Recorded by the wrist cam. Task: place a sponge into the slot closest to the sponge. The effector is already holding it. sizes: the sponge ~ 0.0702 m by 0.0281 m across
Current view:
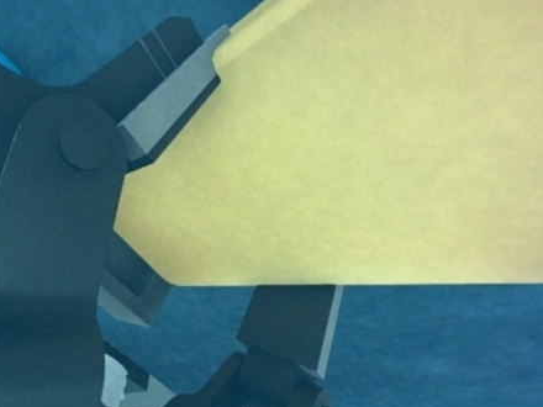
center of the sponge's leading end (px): [135, 216]
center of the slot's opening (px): [108, 233]
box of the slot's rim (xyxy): [30, 162, 163, 298]
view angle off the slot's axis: 31°
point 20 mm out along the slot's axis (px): [131, 228]
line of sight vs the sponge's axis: 42°
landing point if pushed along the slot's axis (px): [110, 223]

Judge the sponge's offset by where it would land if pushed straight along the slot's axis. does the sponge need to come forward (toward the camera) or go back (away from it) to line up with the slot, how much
forward, 2.7 mm

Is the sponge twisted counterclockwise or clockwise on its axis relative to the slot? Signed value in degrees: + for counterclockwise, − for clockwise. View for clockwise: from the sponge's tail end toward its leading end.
0

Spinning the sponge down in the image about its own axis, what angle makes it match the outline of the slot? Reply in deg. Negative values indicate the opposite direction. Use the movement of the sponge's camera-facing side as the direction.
0

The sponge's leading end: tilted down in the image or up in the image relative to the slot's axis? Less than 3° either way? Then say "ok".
ok

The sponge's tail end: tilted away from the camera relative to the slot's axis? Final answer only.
yes

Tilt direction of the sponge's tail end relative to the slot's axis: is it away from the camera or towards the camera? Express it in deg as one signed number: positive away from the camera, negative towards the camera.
4
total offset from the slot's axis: 5.4 mm
